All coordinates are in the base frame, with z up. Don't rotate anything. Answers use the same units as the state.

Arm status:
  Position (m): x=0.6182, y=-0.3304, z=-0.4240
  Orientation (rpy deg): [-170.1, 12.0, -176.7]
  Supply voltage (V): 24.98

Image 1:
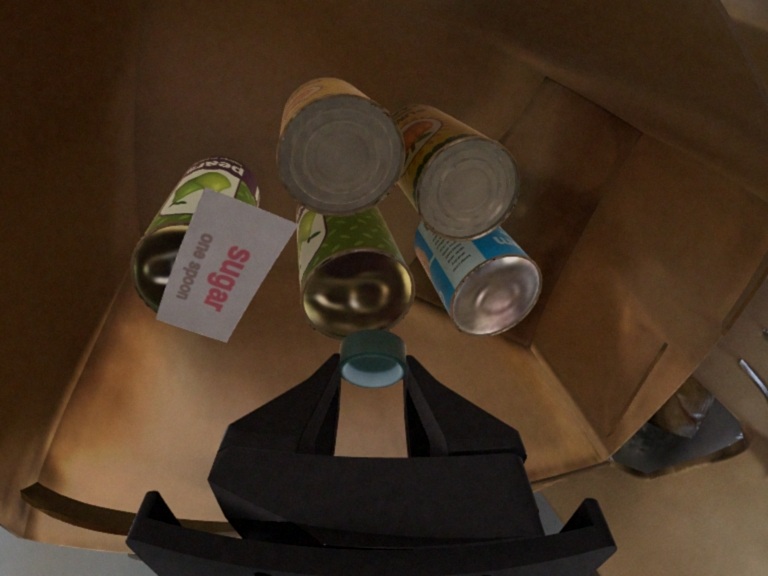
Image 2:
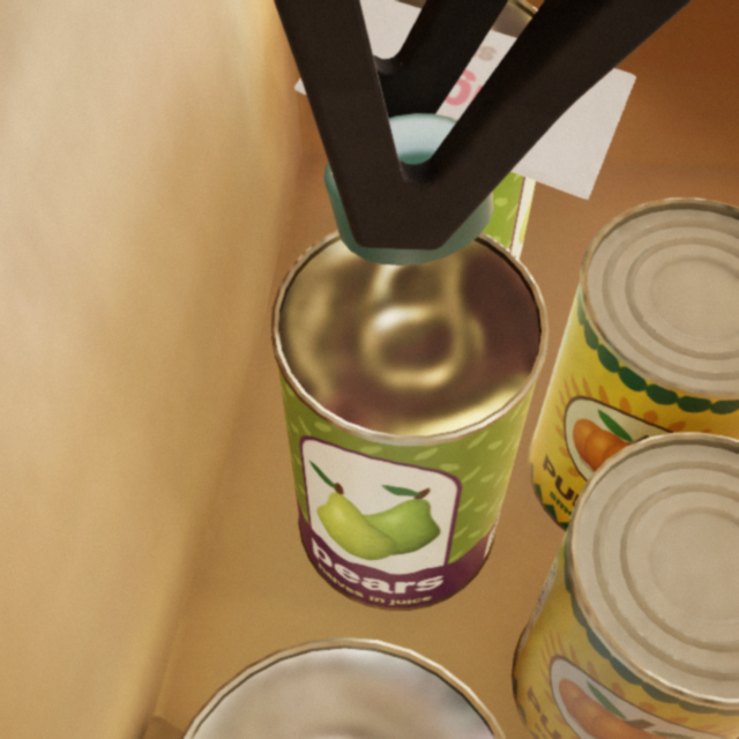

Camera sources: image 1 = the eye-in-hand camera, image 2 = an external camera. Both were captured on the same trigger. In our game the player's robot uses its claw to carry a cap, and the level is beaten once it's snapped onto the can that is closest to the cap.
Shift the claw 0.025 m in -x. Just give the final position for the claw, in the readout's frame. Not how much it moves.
x=0.5932, y=-0.3304, z=-0.4240
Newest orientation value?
[-170.1, 12.0, -176.7]
